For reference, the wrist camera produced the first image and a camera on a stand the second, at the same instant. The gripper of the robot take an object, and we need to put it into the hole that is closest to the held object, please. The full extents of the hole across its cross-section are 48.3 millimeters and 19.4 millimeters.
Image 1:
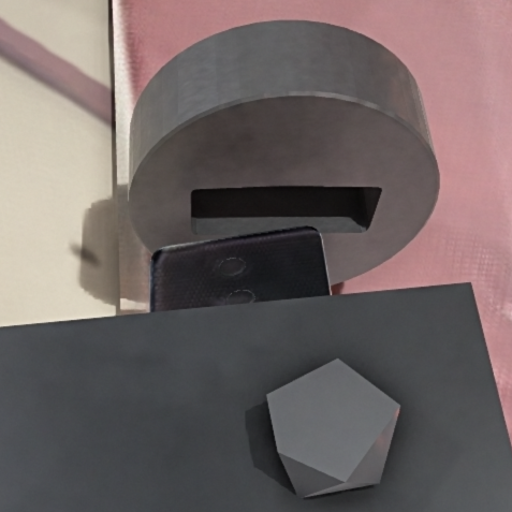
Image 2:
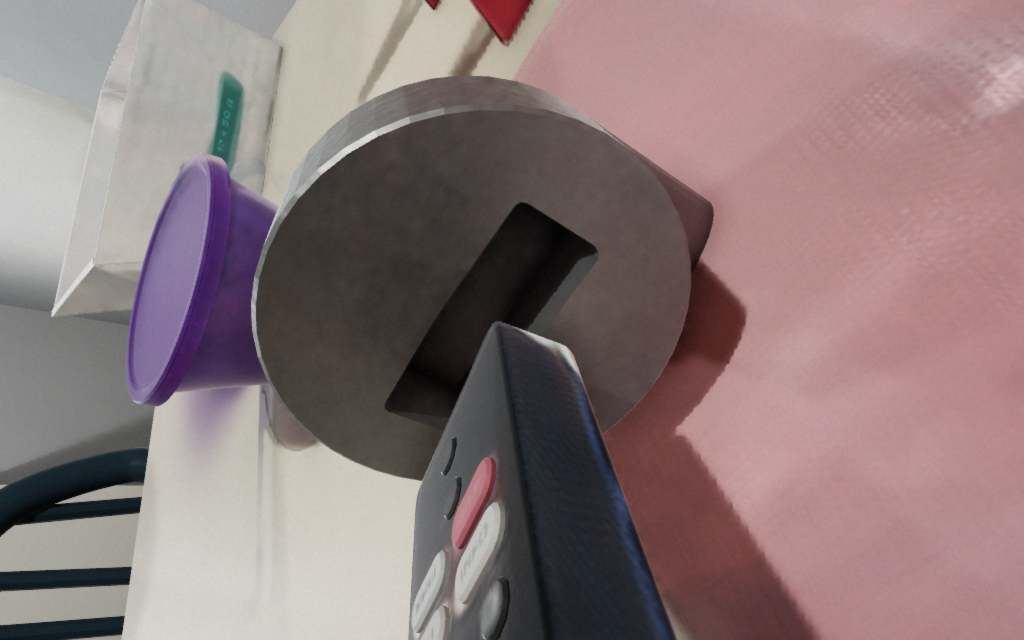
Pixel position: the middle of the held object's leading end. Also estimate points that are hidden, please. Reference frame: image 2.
(487, 420)
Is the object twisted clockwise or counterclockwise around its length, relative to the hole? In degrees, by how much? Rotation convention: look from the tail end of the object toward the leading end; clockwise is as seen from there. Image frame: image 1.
Counterclockwise, 11°
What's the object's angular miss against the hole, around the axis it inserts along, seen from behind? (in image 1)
11 degrees counterclockwise
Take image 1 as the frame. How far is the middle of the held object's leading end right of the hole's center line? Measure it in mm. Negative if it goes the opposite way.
-12.9
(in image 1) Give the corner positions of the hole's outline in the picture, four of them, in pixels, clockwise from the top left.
(190, 187), (383, 184), (369, 232), (191, 235)
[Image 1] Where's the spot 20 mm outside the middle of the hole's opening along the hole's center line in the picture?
(290, 275)
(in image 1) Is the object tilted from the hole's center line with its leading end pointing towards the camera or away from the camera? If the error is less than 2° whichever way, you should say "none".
Away
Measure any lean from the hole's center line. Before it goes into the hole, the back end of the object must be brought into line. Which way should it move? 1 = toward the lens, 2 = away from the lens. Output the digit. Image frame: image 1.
2
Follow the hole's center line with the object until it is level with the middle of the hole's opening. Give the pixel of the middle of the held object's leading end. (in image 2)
(480, 391)
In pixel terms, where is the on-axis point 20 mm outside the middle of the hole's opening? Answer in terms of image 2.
(507, 403)
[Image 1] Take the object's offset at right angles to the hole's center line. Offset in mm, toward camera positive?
-5.0 mm
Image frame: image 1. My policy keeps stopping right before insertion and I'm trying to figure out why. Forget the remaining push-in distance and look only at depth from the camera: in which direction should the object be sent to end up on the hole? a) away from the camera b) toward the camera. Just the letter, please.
b
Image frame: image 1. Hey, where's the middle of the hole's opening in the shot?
(284, 211)
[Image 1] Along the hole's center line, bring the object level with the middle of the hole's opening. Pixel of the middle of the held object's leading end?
(235, 227)
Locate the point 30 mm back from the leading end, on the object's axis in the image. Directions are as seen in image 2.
(501, 559)
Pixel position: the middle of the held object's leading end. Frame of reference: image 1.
(237, 252)
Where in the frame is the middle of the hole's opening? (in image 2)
(486, 332)
